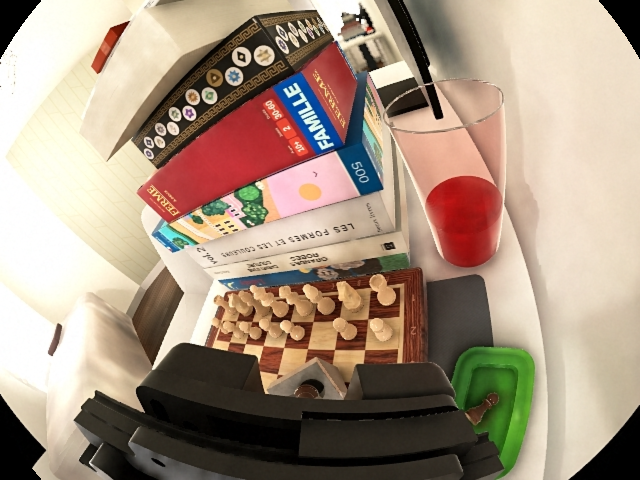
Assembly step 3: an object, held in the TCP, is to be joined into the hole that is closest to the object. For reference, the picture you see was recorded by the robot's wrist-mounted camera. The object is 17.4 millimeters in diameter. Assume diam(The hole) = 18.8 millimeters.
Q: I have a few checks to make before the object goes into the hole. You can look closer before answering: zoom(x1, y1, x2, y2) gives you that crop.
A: zoom(250, 340, 350, 440)
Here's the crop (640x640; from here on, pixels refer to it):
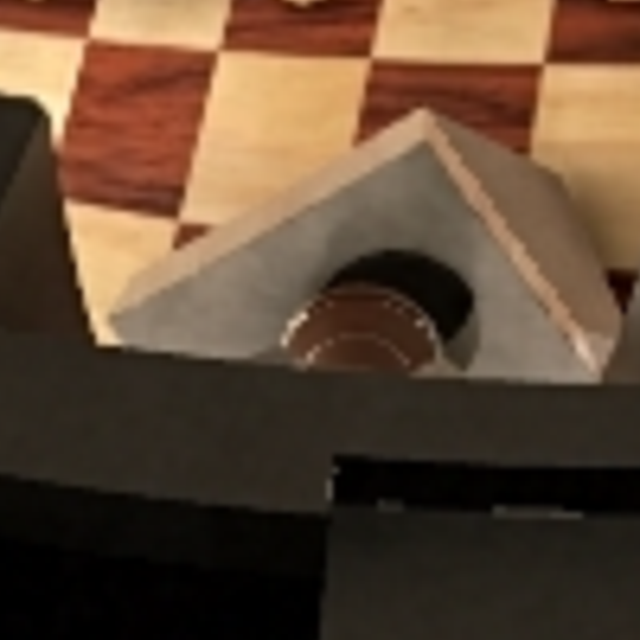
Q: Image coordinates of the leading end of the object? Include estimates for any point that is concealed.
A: (361,354)
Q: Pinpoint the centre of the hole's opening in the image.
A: (397,326)
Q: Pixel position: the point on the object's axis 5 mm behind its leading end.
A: (360,367)
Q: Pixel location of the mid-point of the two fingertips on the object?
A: (350,387)
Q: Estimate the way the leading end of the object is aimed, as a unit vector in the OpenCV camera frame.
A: [-0.02, 0.29, 0.96]
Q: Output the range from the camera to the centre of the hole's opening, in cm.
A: 19.2 cm
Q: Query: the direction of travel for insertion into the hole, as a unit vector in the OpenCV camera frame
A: [-0.02, 0.28, 0.96]
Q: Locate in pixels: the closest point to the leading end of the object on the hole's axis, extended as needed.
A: (397,332)
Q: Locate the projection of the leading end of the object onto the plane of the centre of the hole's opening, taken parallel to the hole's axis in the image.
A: (362,348)
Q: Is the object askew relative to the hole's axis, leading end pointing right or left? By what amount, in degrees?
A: Unclear from this view: somewhere between 18° left and 11° right. I'd look again from closer, or from another side.
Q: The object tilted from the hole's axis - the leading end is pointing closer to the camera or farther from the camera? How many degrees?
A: Hard to tell from this view: probably between 16° closer and 17° farther. I'd look again from closer, or from another side.
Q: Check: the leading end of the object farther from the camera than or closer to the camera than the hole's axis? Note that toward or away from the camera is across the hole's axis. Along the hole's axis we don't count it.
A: Farther
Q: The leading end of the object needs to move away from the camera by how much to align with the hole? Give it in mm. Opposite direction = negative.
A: -2.9
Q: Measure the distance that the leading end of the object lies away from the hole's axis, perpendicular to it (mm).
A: 4.8
